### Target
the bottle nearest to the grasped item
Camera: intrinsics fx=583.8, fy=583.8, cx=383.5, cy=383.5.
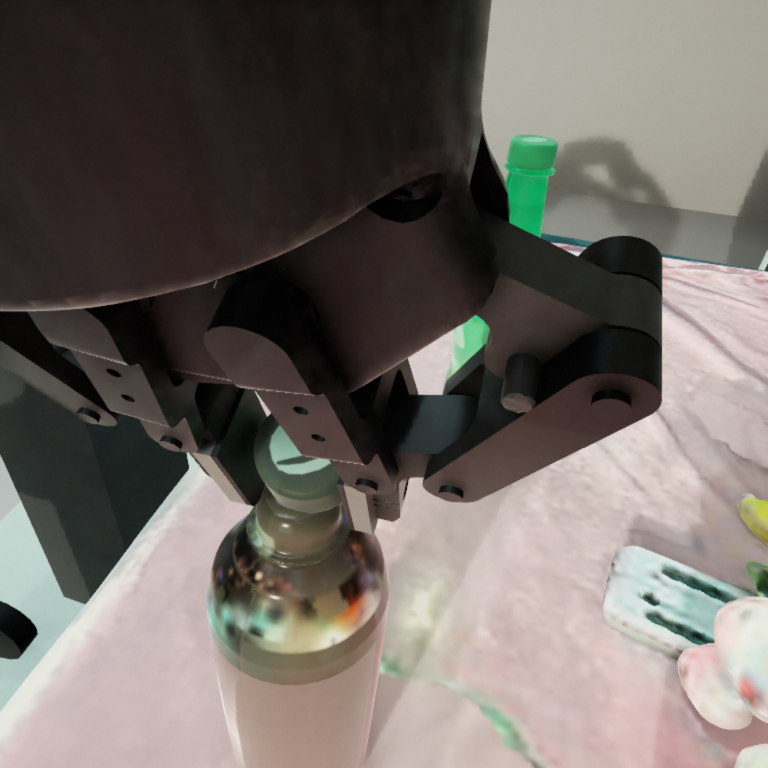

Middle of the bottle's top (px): (298, 491)
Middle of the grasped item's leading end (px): (314, 463)
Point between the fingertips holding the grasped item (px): (310, 477)
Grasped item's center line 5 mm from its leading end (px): (311, 457)
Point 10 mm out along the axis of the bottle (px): (297, 467)
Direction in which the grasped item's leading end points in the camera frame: [0.07, 0.47, 0.88]
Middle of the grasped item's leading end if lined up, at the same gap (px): (297, 459)
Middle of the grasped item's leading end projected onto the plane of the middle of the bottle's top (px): (314, 495)

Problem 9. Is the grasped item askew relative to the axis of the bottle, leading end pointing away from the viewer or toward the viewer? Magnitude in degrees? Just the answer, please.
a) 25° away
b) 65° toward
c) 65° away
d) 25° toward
a

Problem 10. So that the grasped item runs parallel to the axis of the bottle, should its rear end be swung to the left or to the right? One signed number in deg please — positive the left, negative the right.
-10

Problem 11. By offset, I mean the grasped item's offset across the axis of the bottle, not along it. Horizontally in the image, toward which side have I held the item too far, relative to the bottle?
The right.

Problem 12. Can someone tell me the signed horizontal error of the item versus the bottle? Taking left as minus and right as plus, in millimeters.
+4.7 mm

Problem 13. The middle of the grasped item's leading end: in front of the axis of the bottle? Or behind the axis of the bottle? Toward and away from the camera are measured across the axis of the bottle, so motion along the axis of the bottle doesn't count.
In front

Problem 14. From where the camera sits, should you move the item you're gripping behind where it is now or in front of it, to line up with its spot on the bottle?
Behind
